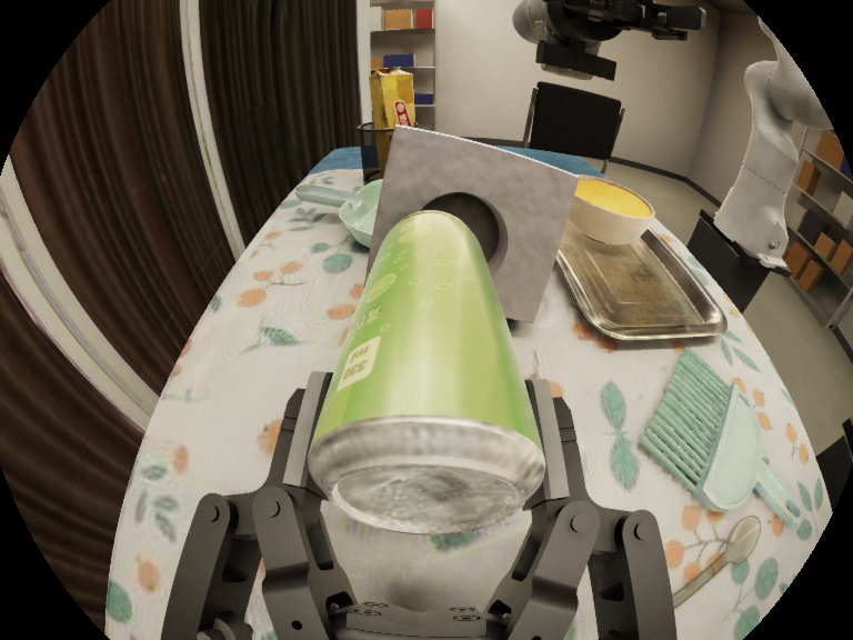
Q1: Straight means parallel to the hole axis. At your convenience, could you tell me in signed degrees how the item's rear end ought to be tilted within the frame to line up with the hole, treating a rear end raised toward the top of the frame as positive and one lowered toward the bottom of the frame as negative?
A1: +10°

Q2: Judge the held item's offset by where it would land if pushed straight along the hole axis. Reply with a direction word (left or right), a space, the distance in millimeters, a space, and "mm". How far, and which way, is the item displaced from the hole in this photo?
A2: left 17 mm

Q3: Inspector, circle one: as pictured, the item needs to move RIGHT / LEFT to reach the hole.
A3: Right

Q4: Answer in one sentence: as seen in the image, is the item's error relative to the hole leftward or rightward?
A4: Its error is leftward.

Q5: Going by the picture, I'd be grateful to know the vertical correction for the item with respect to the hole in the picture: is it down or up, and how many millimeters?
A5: Up, 7 mm

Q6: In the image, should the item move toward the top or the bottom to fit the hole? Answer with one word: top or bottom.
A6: top
